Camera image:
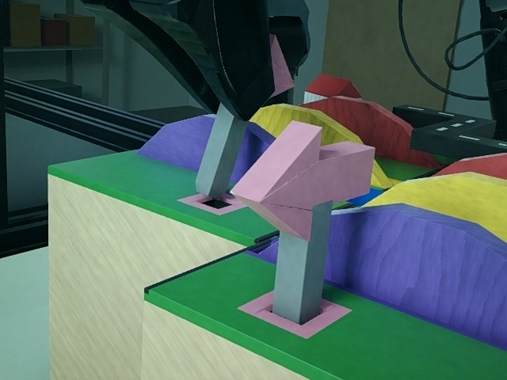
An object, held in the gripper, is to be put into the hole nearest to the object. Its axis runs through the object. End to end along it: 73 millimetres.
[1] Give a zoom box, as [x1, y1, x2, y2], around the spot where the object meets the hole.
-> [140, 130, 250, 240]
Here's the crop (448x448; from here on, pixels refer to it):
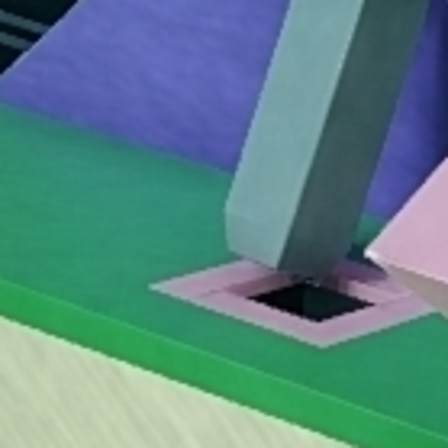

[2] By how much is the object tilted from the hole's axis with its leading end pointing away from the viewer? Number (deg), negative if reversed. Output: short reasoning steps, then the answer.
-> If it were straight, the object would be seen about 73° from end-on
It's seen about 85° from end-on
Its rear end leans 85 - 73 = 12° away from the viewer, so its leading end points toward the viewer
Final answer: -12

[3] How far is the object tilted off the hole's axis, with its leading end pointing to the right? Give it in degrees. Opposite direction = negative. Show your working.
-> Leading end at (275, 266)
20 mm back along its center line: (334, 83)
If it were straight, that would be at (287, 80)
The difference has a component of 47.2 px to the right
At about 9.74 px/mm, that's 47.2 / 9.74 = 4.8 mm
Its rear end leans asin(4.8 / 20) = 14° that way, so its leading end points to the left
Final answer: -14

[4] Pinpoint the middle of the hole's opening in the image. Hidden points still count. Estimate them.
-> (311, 293)

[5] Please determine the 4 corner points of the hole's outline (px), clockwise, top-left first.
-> (225, 289), (305, 267), (396, 296), (317, 320)

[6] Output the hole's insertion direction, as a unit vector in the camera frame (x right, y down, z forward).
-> [-0.08, 0.95, 0.29]

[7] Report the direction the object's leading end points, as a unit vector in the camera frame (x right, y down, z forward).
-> [-0.31, 0.95, 0.05]

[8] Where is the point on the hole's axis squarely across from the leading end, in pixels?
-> (312, 277)
